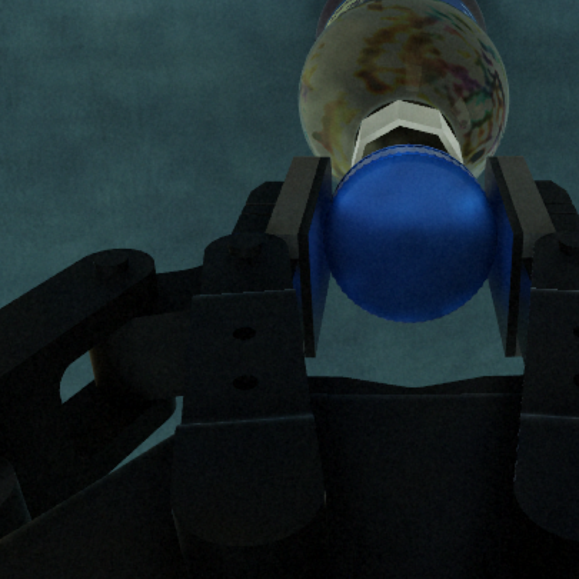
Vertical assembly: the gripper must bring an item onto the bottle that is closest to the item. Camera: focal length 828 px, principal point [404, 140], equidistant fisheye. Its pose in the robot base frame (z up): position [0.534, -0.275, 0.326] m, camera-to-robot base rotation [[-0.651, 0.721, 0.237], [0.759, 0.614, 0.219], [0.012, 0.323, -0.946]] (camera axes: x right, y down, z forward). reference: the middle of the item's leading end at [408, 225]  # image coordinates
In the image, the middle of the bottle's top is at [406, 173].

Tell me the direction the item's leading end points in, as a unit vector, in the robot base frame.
[0.22, 0.18, -0.96]

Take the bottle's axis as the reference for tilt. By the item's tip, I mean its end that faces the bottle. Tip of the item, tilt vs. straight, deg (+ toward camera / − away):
-16°

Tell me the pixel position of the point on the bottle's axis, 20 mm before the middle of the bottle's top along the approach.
[407, 210]

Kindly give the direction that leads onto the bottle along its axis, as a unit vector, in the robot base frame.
[0.00, 0.00, -1.00]

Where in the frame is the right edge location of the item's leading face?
[489, 221]

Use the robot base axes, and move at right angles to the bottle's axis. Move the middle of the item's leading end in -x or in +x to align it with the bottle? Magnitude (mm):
0.1 mm +x

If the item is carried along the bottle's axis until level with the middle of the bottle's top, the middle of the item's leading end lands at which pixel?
[406, 173]

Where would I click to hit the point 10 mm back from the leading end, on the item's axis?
[409, 233]

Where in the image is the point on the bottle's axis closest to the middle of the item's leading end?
[408, 225]

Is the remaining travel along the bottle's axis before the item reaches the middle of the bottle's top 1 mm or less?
no

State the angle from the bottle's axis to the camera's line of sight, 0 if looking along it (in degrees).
21

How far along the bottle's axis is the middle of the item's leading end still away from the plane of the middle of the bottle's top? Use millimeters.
27.3 mm

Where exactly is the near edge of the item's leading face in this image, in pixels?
[405, 144]
